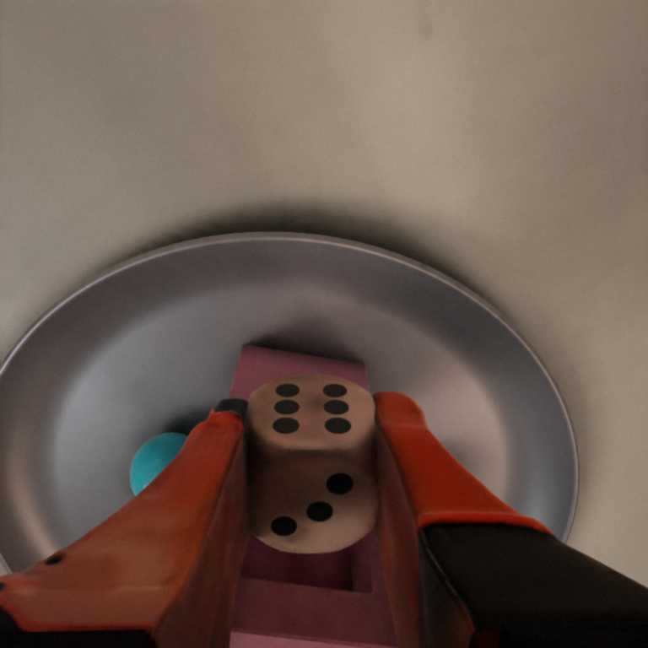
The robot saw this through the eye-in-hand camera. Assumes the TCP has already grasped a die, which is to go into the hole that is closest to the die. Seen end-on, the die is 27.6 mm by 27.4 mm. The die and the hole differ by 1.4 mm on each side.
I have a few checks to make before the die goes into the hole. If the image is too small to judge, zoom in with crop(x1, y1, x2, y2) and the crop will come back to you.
crop(100, 308, 440, 648)
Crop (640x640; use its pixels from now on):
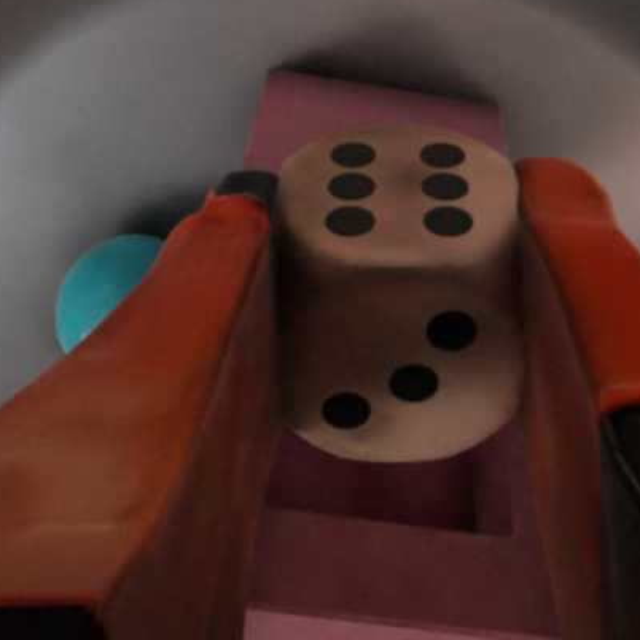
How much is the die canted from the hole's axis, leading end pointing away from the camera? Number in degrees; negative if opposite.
4
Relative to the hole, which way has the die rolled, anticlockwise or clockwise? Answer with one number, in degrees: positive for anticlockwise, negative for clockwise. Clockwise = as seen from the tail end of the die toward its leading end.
2
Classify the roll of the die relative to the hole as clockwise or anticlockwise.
Anticlockwise
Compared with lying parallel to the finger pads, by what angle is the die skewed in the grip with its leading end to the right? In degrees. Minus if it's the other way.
-1
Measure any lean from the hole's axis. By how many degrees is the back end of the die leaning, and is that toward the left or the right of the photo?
9°, toward the left.
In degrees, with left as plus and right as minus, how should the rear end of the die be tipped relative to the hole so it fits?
-9°
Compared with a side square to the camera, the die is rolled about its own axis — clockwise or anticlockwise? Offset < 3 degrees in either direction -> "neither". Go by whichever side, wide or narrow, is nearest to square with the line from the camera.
neither
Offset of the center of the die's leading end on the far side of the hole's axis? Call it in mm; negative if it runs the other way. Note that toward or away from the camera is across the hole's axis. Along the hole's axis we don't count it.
-3.4
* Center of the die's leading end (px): (394, 374)
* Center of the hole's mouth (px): (392, 425)
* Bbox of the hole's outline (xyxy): [262, 330, 514, 538]
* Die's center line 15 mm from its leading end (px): (396, 281)
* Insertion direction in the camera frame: [-0.19, 0.89, 0.41]
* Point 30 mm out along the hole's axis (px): (436, 242)
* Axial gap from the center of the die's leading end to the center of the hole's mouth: 11.5 mm
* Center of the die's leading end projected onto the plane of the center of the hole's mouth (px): (378, 441)
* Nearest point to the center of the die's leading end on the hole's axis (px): (408, 359)
